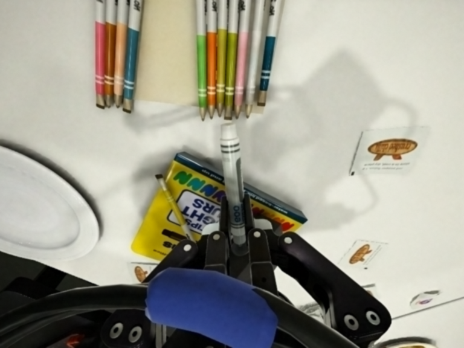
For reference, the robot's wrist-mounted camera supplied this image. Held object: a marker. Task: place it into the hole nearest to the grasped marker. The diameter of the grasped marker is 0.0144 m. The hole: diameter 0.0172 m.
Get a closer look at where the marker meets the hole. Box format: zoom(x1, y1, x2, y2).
zoom(190, 160, 290, 260)
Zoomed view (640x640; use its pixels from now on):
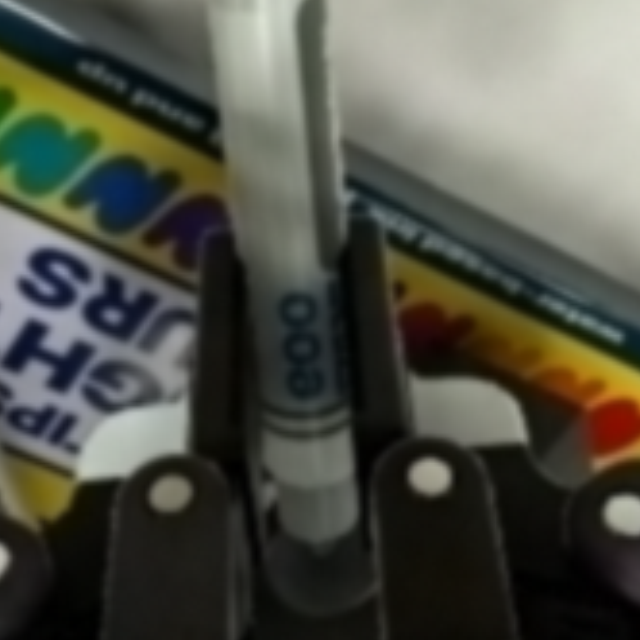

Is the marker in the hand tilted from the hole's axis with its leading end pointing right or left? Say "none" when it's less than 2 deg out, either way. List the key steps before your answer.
Leading end at (323, 552)
50 mm back along its center line: (292, 260)
If it were straight, that would be at (252, 297)
The difference has a component of 49.9 px right
At about 7.86 px/mm, that's 49.9 / 7.86 = 6.3 mm
Its tail end leans asin(6.3 / 50) = 7° that way, so its leading end points left
Final answer: left

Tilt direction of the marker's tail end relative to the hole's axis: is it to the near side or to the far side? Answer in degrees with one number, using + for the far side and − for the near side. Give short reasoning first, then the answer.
If it were straight, the marker would be seen about 38° from end-on
It's seen about 45° from end-on
Its tail end leans 45 - 38 = 7° to the far side, so its leading end points to the near side
Final answer: 7
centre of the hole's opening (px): (326, 557)
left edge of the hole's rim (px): (270, 574)
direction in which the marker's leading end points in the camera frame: [0.10, 0.91, 0.40]

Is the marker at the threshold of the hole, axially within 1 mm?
yes
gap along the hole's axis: 0.7 mm
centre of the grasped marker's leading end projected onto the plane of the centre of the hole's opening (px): (323, 555)
